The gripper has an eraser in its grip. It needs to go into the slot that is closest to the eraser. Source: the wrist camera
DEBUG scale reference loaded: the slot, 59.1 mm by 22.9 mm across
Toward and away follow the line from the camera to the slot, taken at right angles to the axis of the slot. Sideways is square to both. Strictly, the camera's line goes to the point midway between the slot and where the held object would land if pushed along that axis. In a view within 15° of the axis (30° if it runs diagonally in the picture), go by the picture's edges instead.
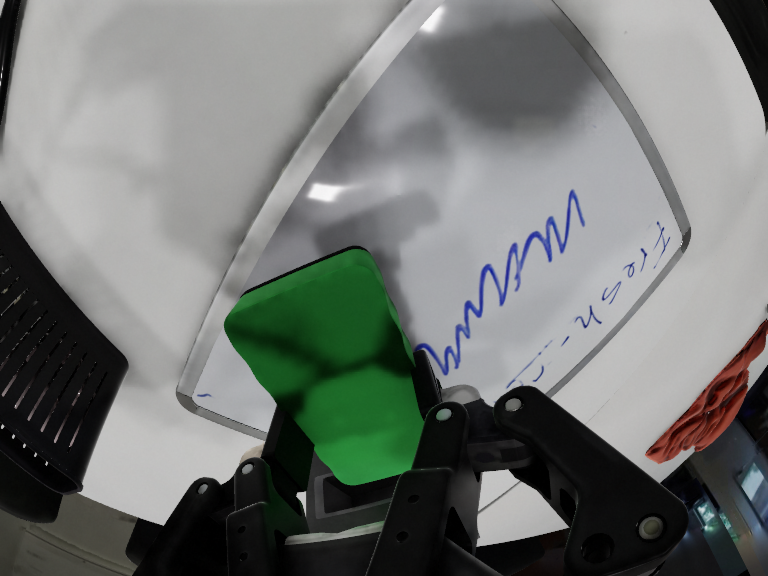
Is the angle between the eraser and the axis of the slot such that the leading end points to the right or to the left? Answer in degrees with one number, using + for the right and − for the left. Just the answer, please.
-8
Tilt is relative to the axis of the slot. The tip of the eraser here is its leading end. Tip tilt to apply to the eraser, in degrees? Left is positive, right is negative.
-8°
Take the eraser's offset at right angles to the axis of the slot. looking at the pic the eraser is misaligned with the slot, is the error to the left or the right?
to the right
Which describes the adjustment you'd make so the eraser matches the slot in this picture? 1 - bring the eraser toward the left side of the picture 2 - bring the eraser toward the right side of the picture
1
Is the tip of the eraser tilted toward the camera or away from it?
toward
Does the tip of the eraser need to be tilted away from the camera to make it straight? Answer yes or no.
yes
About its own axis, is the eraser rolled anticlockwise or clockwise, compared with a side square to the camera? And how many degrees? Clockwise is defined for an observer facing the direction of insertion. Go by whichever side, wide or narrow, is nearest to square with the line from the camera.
20 degrees clockwise
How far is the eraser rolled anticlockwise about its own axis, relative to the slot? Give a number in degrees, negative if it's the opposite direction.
0
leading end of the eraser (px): (396, 459)
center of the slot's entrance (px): (371, 483)
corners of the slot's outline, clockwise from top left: (322, 478), (419, 448), (428, 485), (324, 514)
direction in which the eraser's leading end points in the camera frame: [0.36, 0.84, 0.41]
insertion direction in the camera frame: [0.41, 0.75, 0.52]
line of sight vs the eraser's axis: 39 degrees
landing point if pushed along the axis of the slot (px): (404, 467)
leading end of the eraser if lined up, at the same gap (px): (362, 476)
